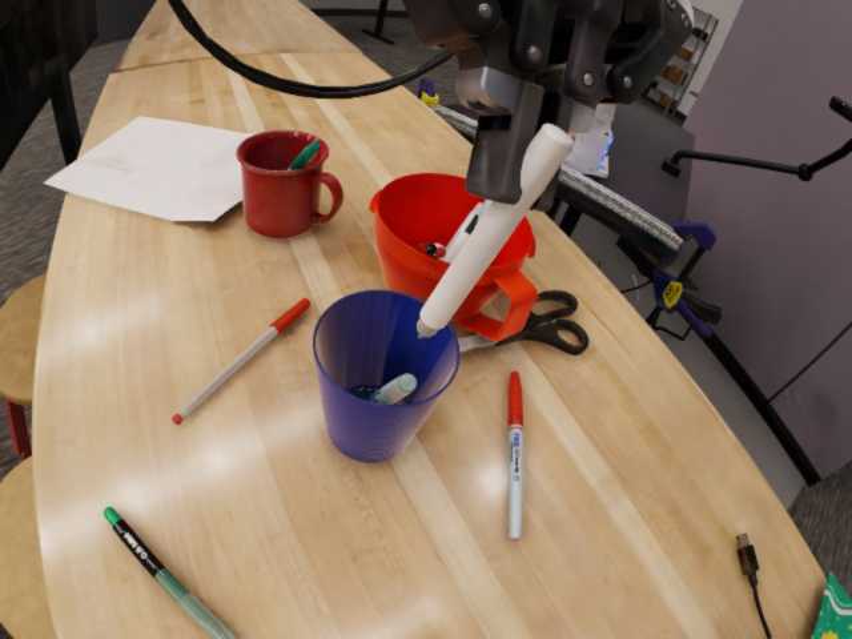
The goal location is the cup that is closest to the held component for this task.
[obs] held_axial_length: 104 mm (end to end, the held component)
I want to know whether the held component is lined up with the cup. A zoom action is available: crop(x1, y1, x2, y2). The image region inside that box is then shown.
crop(210, 189, 660, 639)
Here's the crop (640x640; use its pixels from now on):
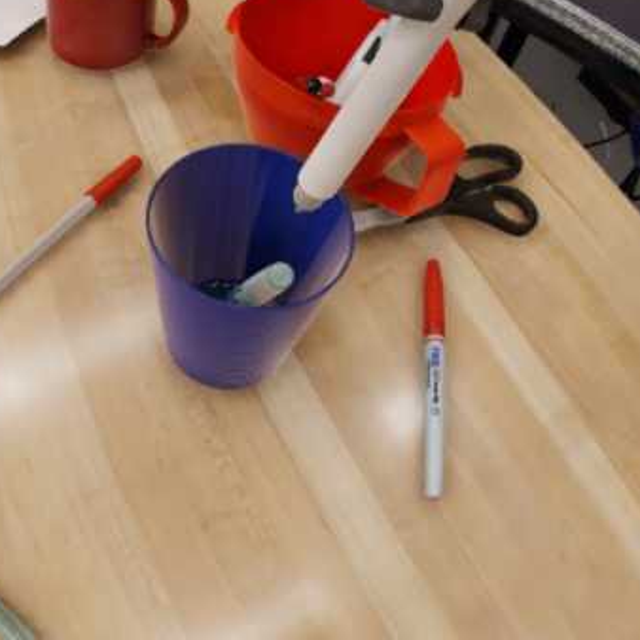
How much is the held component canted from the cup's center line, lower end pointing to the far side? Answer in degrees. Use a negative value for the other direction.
1
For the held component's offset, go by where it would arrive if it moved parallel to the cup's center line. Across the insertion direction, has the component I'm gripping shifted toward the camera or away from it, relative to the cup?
It has shifted toward the camera.
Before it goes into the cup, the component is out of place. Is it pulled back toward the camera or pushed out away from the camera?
Pulled back
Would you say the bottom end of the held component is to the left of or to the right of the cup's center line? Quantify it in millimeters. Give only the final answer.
Right, 13.9 mm
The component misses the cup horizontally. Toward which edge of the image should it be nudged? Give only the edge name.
left
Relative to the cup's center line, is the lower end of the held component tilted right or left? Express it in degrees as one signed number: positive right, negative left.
-11
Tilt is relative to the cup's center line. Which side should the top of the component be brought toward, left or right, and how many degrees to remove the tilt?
Left, 11°
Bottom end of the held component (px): (297, 212)
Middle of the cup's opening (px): (252, 218)
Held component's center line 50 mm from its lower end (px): (374, 98)
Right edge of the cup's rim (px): (351, 245)
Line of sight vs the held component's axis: 42°
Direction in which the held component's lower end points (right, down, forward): [-0.39, 0.58, 0.72]
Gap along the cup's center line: 44.7 mm
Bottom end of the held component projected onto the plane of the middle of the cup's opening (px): (271, 291)
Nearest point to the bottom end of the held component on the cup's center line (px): (272, 134)
